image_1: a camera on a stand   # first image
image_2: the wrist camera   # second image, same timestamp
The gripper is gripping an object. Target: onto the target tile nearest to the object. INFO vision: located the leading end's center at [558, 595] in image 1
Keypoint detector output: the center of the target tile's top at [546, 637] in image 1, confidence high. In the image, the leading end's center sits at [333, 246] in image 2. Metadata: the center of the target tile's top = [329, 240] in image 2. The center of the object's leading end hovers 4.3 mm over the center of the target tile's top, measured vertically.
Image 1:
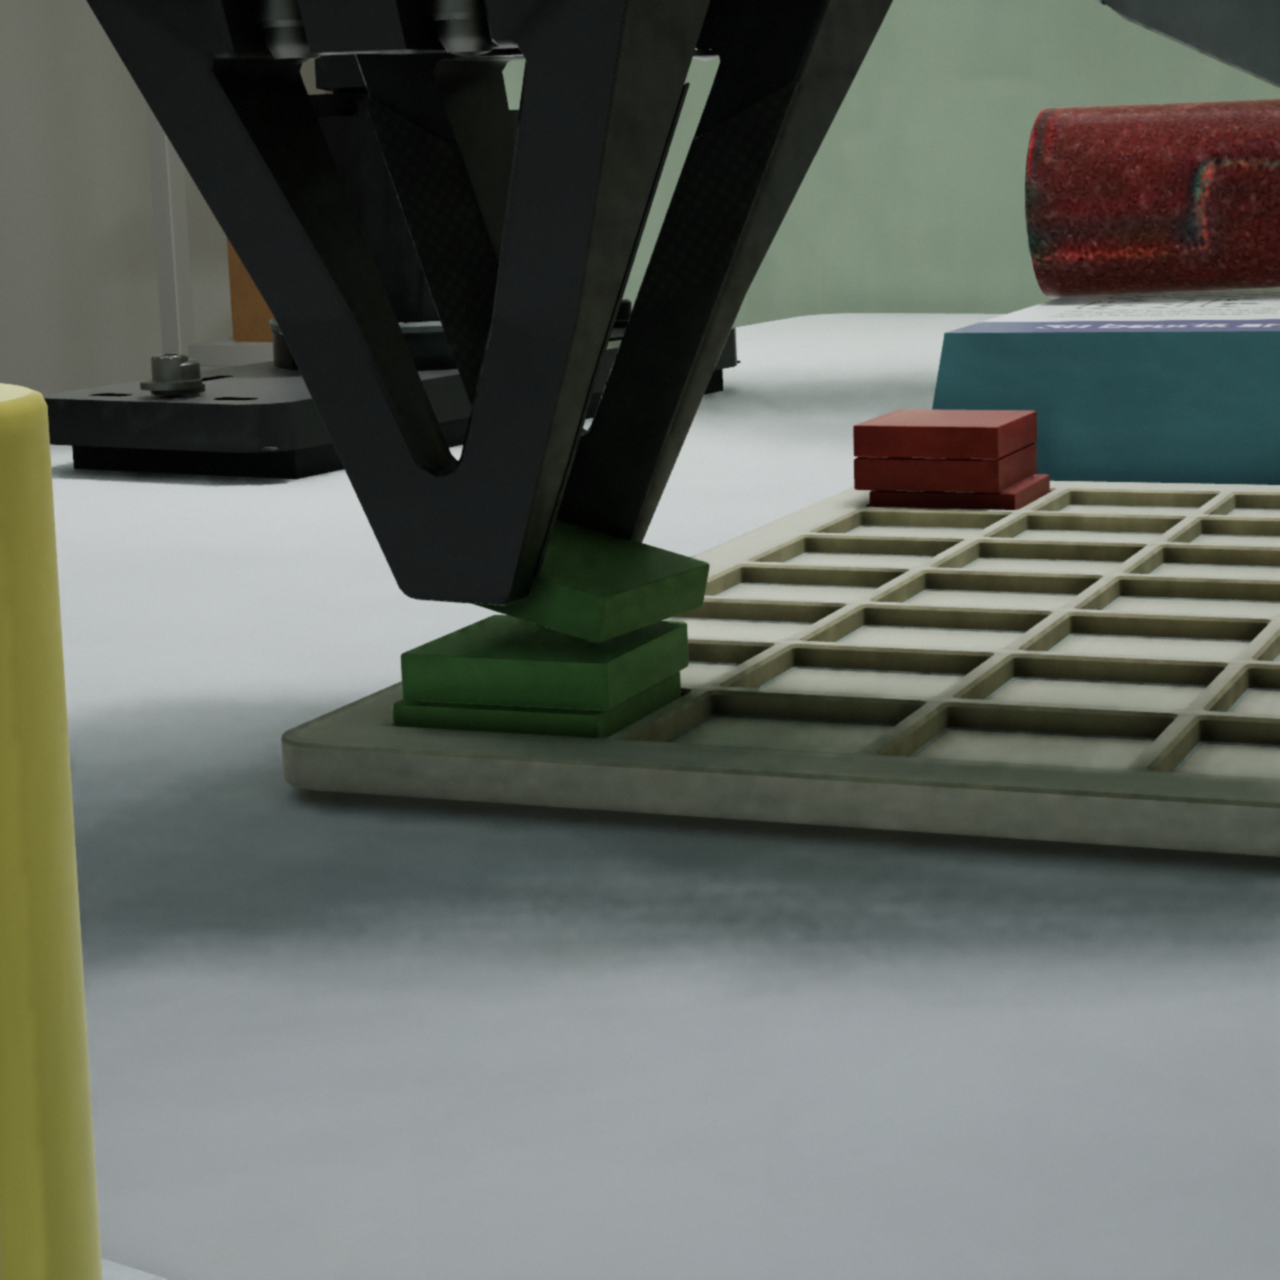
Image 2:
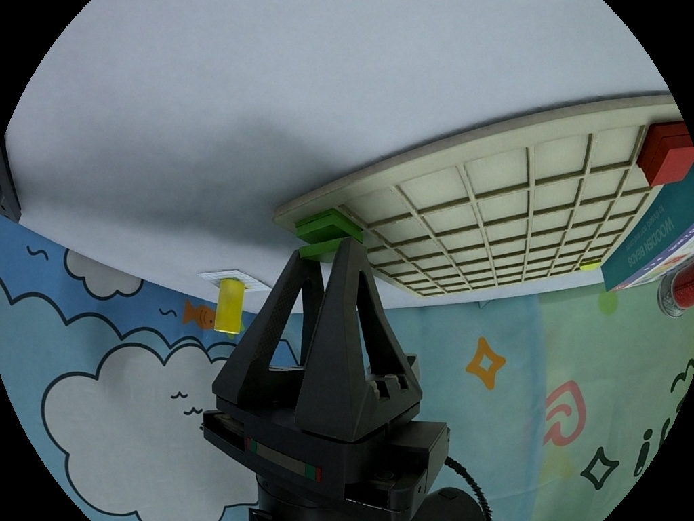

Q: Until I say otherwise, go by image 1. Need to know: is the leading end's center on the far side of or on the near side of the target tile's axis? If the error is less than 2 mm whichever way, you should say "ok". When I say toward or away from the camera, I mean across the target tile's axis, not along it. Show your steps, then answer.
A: Image 1: leading end at [558, 595], target tile at [546, 637]
Image 2: leading end at [333, 246], target tile at [329, 240]
Let g be the gap along the axis, d the offset away from image 1's camera, and s the offset to the right in image 1
s ≈ 1.5 mm
In image 1 it looks 4.7 mm out along the axis: 0.98 g + 0.18 d = 4.7
In image 2 it looks 3.2 mm out along the axis: 0.91 g - 0.39 d + 0.17 s = 3.2
Solving: g = 4.3 mm, d = 2.5 mm
=> Far side
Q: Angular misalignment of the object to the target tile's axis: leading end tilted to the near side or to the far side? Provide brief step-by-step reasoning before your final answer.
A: If it were straight, the object would be seen about 80° from end-on
It's seen about 74° from end-on
Its rear end leans 80 - 74 = 6° to the near side, so its leading end points to the far side
=> Far side
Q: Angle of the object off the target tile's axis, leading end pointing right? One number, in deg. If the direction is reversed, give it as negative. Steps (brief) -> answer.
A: Leading end at [558, 595]
10 mm back along its center line: [571, 511]
If it were straight, that would be at [554, 509]
The difference has a component of 16.6 px right
At about 8.8 px/mm, that's 16.6 / 8.8 = 1.9 mm
Its rear end leans asin(1.9 / 10) = 11° that way, so its leading end points left
=> -11
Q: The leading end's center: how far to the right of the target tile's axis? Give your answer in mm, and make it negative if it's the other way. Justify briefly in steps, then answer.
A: Leading end at [558, 595], target tile at [546, 637]
Gap along the axis ≈ 4.3 mm
Pushed straight on, it lands at [559, 632]
Its miss has a component of 13.4 px right
Scale that way ≈ 8.75 px/mm
Offset = 13.4 / 8.75 = 1.5 mm
=> 1.5
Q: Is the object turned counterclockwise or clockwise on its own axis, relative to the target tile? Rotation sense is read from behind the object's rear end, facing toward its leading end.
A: Clockwise
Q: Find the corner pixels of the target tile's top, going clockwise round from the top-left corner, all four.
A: [396, 653], [493, 613], [690, 620], [606, 663]
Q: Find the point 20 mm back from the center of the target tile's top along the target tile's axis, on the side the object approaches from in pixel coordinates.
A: [539, 462]
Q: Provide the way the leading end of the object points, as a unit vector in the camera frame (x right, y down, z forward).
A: [-0.16, 0.95, 0.28]
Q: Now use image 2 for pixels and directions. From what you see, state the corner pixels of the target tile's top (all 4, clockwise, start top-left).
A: [294, 236], [332, 223], [363, 243], [327, 253]
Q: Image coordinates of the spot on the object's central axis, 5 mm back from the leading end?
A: [334, 256]
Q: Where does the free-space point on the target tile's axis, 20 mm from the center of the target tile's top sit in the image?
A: [326, 277]
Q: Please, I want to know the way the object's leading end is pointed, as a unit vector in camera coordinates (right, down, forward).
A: [-0.07, -0.98, 0.17]
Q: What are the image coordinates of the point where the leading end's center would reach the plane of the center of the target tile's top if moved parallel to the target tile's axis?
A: [334, 239]
